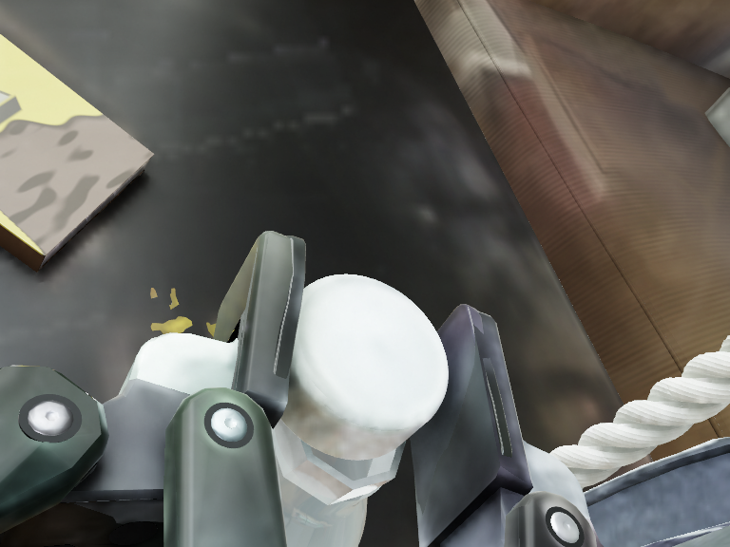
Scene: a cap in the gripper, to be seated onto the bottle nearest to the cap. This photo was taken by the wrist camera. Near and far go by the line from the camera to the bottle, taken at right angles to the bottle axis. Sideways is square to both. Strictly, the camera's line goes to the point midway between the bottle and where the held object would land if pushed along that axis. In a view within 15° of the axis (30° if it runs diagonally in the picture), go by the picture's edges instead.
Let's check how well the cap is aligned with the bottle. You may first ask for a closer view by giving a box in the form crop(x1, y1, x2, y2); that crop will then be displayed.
crop(100, 217, 430, 547)
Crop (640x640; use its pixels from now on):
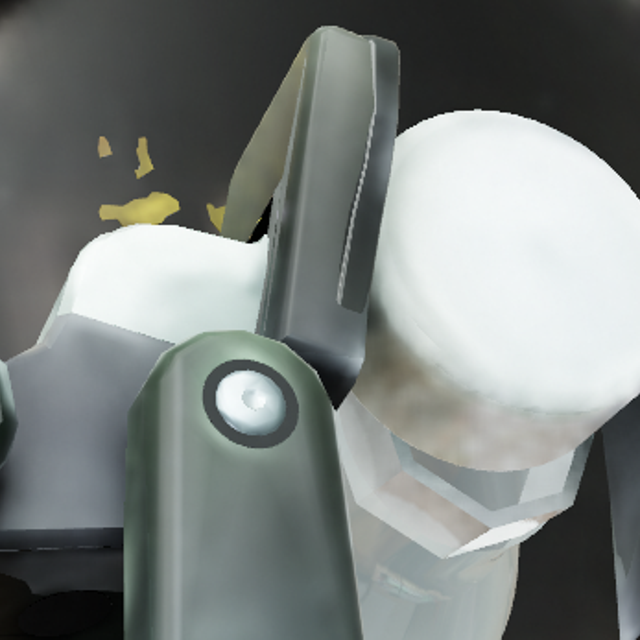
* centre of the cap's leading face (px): (471, 314)
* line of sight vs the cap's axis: 38 degrees
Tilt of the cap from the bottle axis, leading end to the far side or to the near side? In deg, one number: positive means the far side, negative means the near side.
5
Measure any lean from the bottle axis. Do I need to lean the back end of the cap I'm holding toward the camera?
No.
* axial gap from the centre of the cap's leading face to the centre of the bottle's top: 3.8 mm
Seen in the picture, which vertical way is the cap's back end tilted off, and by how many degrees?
Up, 6°
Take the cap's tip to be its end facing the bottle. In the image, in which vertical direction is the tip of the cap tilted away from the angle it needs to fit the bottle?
Down
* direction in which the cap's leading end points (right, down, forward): [-0.43, 0.57, 0.70]
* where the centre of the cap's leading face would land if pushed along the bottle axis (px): (448, 332)
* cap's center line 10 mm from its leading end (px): (519, 258)
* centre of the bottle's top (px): (488, 395)
